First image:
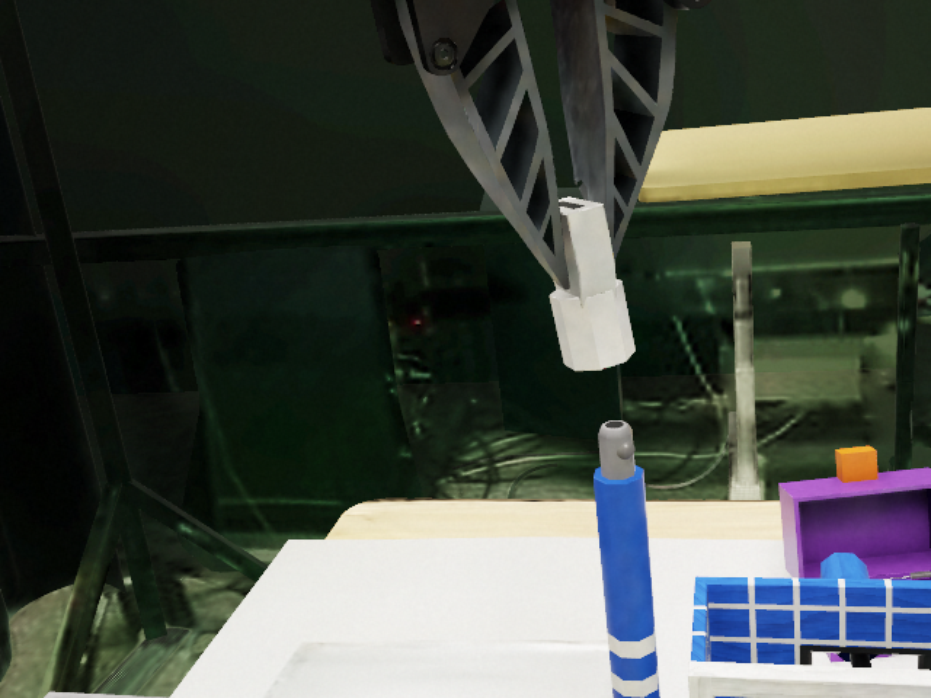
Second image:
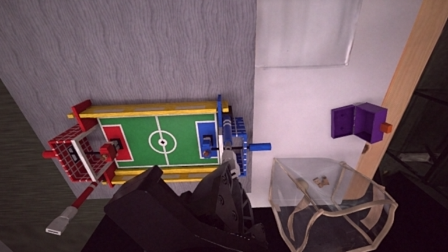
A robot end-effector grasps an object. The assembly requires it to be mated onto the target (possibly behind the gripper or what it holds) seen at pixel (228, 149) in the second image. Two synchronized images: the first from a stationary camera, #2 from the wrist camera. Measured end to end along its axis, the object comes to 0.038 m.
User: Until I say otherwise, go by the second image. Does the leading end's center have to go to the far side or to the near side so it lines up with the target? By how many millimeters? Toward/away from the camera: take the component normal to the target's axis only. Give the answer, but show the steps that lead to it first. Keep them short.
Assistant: The second image: leading end at (228, 156), target at (228, 149)
The first image: leading end at (599, 358), target at (614, 424)
Let g be the gap along the axis, d the offset away from the second image's camera, and s the offset to the right in the second image
s ≈ 0.0 mm
In the second image it looks 8.2 mm out along the axis: 0.58 g + 0.82 d = 8.2
In the first image it looks 16.0 mm out along the axis: 0.92 g - 0.05 d + 0.39 s = 16.0
Solving: g = 17.3 mm, d = -2.2 mm
So: 2.2 mm to the far side
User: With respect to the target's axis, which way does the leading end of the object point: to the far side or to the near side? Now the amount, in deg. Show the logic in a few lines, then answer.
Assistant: If it were straight, the object would be seen about 37° from end-on
It's seen about 31° from end-on
Its rear end leans 37 - 31 = 6° to the near side, so its leading end points to the far side
So: 6° to the far side
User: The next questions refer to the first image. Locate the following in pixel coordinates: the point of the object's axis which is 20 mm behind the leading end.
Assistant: (583, 279)
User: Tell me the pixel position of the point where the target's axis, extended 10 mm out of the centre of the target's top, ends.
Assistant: (611, 386)
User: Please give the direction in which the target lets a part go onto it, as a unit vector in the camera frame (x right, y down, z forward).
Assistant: [0.12, 0.94, 0.32]
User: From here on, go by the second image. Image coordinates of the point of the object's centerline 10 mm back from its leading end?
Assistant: (228, 160)
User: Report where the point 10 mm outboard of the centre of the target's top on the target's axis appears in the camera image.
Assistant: (228, 153)
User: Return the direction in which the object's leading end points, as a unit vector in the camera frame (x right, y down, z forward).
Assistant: [0.00, -0.36, 0.93]
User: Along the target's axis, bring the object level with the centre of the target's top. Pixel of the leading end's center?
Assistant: (228, 147)
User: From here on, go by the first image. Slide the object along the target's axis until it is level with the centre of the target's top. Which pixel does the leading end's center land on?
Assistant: (605, 424)
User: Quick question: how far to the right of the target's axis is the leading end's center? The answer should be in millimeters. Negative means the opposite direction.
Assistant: -2.2
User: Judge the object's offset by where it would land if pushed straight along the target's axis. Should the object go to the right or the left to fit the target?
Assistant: It should go to the right.
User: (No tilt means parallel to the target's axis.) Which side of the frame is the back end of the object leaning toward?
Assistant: Left
